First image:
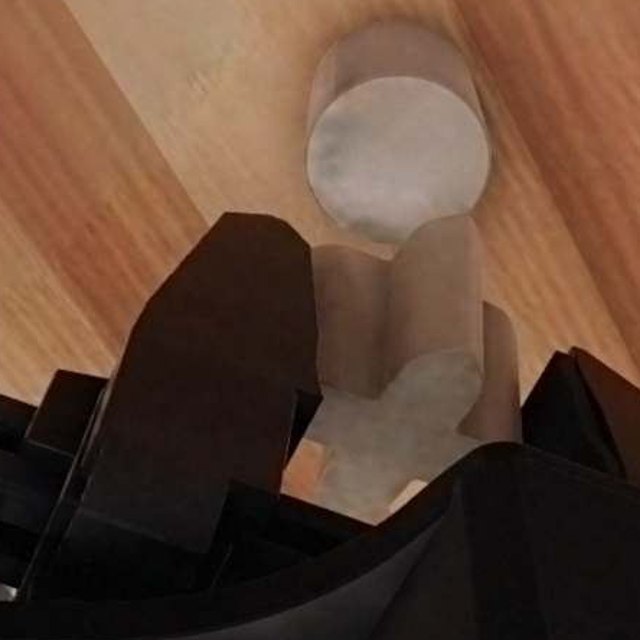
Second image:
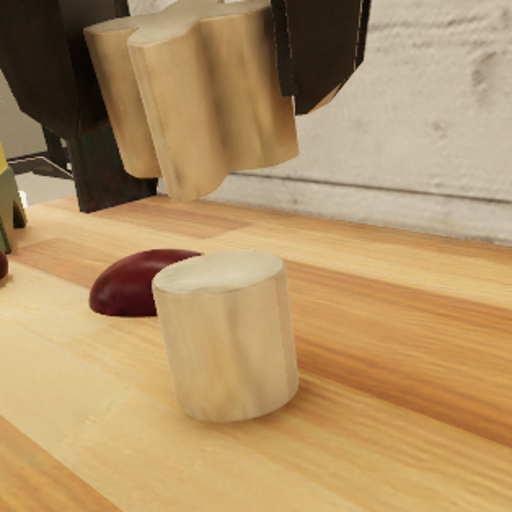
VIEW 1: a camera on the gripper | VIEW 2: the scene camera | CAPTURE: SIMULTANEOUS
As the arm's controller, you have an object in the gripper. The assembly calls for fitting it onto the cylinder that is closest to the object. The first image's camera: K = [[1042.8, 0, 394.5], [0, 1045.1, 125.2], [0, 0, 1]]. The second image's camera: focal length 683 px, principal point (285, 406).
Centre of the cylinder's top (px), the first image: (398, 163)
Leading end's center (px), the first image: (406, 298)
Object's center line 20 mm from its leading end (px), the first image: (397, 412)
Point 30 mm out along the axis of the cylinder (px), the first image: (405, 258)
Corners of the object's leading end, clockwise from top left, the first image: (287, 251), (470, 209), (520, 343), (350, 378)
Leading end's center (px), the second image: (210, 163)
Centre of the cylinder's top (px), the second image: (218, 269)
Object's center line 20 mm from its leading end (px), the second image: (184, 45)
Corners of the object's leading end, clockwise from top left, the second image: (122, 171), (232, 128), (303, 155), (183, 206)
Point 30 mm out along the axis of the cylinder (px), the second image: (193, 119)
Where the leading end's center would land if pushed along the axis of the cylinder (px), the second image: (229, 282)
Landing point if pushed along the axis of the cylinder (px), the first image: (400, 221)

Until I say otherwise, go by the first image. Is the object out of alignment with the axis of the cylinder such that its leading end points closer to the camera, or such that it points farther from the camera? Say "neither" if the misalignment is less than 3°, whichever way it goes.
Closer

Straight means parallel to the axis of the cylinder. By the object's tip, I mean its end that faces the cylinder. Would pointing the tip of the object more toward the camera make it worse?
Yes

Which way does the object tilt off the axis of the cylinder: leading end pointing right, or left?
Right

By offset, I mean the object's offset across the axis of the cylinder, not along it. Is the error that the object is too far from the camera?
Yes

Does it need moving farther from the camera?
No.

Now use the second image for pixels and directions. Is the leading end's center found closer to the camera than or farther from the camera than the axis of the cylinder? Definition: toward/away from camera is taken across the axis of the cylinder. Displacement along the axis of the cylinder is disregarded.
Closer

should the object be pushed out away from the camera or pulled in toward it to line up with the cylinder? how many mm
pushed out away from the camera, 9.8 mm
